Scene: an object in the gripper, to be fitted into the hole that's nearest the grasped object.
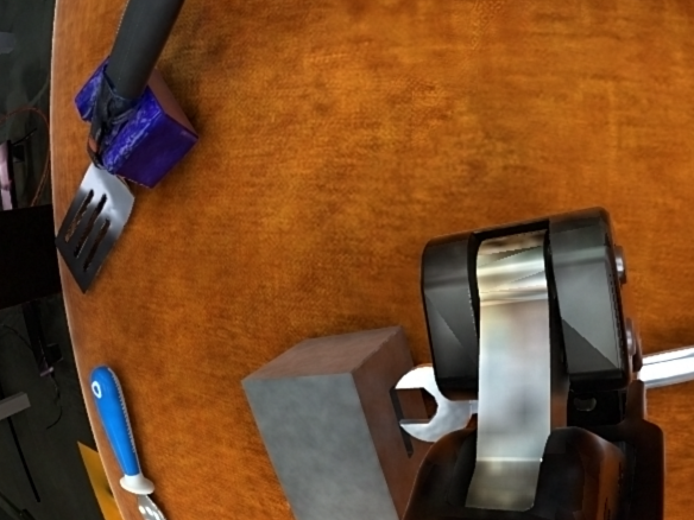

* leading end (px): (397, 406)
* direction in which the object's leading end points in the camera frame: [-0.95, 0.18, 0.26]
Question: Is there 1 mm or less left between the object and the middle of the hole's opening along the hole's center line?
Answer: yes
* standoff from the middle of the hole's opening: 0.7 mm
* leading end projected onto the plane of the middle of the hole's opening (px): (395, 406)
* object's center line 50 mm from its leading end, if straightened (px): (535, 393)
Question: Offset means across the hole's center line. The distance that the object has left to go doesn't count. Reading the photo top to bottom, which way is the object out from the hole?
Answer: Toward the top
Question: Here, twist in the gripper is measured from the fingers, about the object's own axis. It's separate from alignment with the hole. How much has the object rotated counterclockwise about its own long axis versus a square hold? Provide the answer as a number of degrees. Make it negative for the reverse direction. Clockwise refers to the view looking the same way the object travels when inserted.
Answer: -8
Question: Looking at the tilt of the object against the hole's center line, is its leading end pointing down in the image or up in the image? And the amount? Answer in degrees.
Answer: down, 1°
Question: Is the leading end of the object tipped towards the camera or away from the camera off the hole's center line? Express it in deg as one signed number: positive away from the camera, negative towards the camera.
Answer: -6
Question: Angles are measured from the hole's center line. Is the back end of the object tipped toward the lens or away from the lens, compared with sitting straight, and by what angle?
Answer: Away from the lens, 6°
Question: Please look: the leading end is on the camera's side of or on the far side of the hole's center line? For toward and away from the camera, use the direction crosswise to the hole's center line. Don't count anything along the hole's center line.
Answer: camera's side
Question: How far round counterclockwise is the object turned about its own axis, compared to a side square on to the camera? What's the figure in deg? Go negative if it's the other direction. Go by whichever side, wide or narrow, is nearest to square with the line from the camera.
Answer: +17
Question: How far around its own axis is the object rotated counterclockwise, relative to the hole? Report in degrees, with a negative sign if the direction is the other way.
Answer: -9
